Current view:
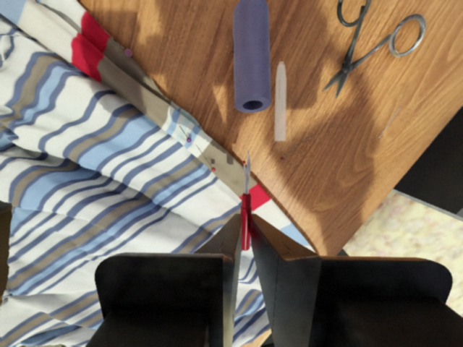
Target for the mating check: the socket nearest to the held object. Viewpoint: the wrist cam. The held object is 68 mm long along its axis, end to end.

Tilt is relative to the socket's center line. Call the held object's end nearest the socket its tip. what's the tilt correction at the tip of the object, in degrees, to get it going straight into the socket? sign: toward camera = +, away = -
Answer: -14°

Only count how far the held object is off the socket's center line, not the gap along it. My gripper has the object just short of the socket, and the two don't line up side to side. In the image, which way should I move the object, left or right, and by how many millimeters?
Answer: Right, 3.1 mm

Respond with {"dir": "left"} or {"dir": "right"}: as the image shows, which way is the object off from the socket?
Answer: {"dir": "left"}

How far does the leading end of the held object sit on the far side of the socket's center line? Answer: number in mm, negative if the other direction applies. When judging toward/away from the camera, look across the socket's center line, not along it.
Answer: 1.7

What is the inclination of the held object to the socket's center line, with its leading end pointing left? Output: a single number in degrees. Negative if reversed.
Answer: -3

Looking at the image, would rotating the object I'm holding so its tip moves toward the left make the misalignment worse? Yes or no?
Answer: No
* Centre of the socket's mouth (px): (252, 105)
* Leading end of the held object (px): (248, 149)
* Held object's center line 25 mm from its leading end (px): (247, 189)
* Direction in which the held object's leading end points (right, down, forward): [0.01, -0.97, -0.23]
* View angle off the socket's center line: 65°
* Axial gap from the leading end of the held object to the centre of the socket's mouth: 25.5 mm
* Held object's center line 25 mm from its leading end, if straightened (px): (249, 191)
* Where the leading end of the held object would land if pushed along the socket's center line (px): (247, 107)
